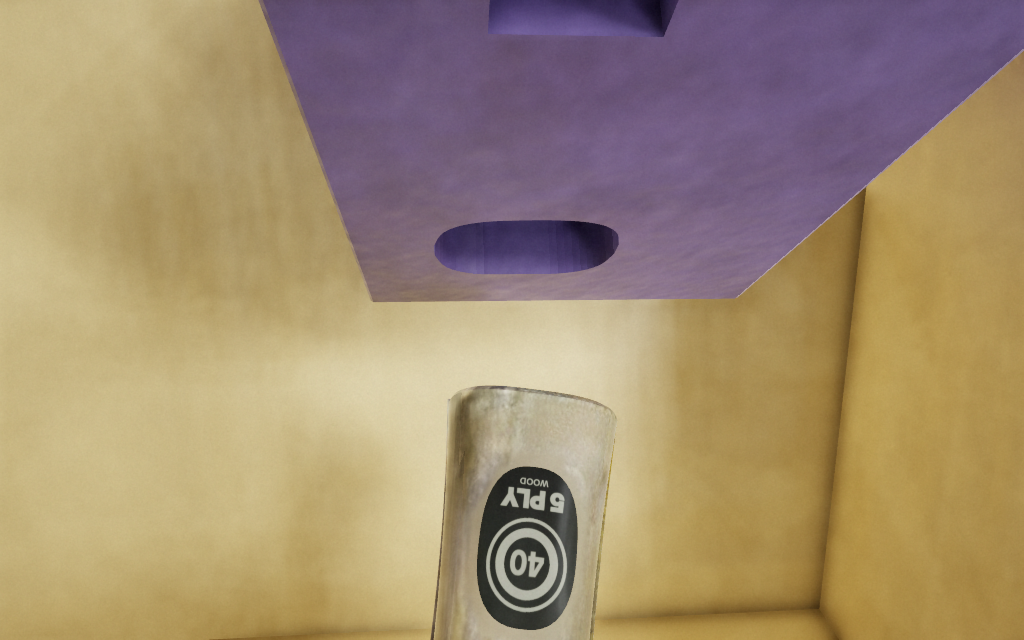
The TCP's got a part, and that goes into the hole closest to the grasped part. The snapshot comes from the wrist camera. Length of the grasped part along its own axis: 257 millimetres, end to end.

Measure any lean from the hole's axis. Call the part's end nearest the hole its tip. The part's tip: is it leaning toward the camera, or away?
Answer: away
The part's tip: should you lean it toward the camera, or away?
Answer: toward
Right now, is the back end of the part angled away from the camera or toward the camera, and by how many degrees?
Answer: Toward the camera, 14 degrees
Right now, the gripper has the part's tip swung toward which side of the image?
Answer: Right
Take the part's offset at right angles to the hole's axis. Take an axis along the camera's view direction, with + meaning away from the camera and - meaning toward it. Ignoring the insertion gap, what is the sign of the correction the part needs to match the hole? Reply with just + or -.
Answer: -
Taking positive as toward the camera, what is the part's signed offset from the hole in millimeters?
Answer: -4.8 mm
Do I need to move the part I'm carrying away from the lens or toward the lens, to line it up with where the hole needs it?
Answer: I need to move it toward the lens.
